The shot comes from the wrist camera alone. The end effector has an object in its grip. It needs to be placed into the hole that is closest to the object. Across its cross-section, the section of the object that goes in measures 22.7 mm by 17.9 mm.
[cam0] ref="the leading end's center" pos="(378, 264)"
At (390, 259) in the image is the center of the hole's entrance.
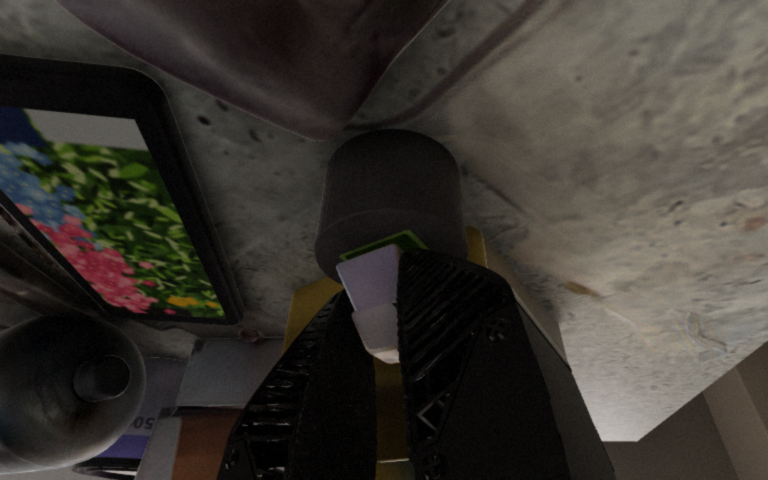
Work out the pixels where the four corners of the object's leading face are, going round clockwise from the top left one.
(334, 263), (396, 240), (419, 265), (362, 285)

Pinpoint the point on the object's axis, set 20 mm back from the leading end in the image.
(383, 320)

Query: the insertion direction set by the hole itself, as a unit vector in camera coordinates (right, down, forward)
[0.03, -0.81, 0.59]

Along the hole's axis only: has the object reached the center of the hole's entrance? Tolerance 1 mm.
no

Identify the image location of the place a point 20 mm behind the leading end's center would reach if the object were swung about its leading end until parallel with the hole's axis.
(375, 320)

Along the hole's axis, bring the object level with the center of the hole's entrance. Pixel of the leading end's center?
(378, 252)

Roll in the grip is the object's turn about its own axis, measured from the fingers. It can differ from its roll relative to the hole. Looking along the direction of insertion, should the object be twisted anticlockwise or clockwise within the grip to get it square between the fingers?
anticlockwise

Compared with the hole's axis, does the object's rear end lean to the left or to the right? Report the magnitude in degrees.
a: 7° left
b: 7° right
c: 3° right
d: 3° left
b

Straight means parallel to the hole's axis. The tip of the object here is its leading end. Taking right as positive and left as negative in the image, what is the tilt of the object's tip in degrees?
-7°

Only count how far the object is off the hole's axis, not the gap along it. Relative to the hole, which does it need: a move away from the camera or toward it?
away

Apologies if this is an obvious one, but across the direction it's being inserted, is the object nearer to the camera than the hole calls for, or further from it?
nearer

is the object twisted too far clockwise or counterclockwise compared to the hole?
clockwise

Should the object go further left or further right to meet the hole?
right

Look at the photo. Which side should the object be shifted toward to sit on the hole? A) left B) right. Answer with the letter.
B

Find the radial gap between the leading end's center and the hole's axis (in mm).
5.8

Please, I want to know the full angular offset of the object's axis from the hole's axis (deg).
7
